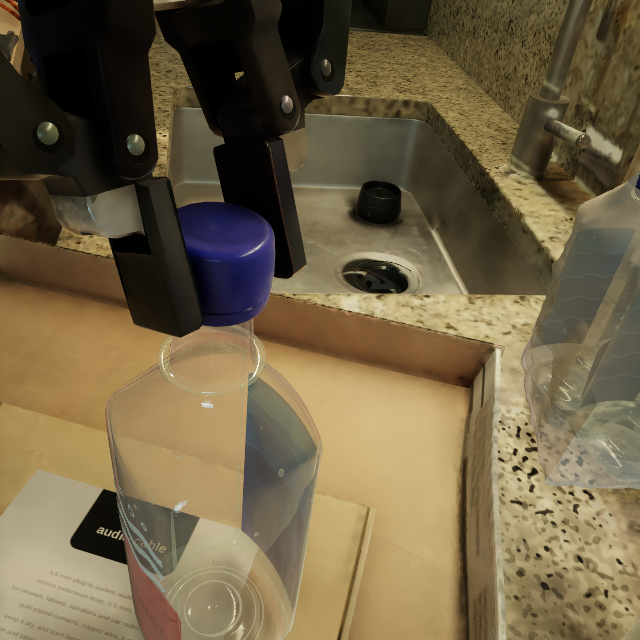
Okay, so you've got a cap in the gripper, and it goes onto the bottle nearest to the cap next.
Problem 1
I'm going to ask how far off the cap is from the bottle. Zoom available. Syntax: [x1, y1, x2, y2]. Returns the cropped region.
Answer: [100, 190, 290, 380]
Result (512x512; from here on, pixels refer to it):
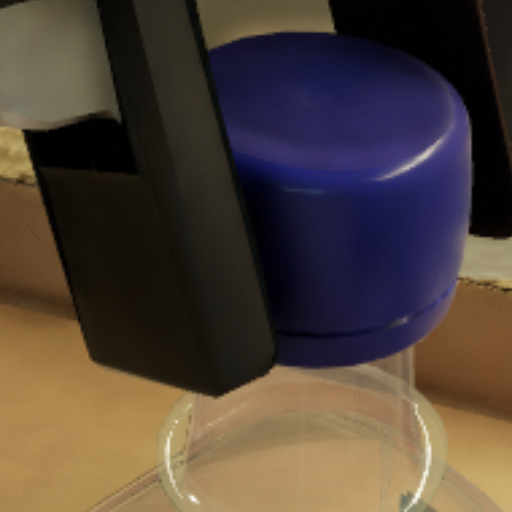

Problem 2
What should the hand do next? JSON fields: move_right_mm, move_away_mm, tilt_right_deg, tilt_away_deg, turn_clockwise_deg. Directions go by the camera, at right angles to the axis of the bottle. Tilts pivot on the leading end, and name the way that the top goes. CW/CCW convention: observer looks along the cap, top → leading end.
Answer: {"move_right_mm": -0.5, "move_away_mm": 0.5, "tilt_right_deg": -3, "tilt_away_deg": 0, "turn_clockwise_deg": 0}
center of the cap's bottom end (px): [309, 280]
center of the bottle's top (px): [304, 314]
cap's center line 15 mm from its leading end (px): [316, 157]
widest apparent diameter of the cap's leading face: 295 px
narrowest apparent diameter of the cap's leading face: 172 px
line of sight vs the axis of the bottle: 53°
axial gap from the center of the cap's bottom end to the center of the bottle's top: 0.0047 m
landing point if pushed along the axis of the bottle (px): [309, 317]
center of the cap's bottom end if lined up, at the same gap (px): [304, 278]
